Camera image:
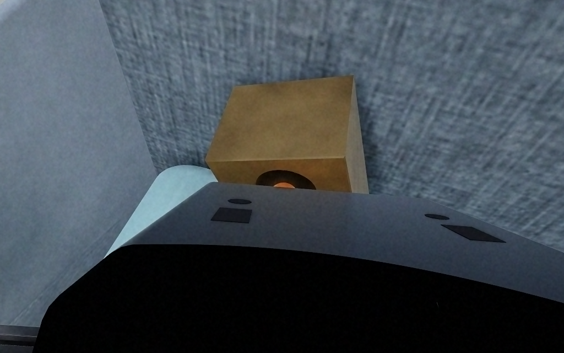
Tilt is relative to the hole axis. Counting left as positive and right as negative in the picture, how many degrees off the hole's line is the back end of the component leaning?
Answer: -4.8°
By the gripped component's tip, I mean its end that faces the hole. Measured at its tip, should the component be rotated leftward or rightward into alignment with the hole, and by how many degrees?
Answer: Rightward, 4.8°
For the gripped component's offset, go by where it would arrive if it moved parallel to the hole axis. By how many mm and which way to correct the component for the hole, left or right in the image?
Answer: 0.7 mm right
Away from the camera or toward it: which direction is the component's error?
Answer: Toward the camera.
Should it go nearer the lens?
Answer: No
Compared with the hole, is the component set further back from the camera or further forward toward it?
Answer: Further forward
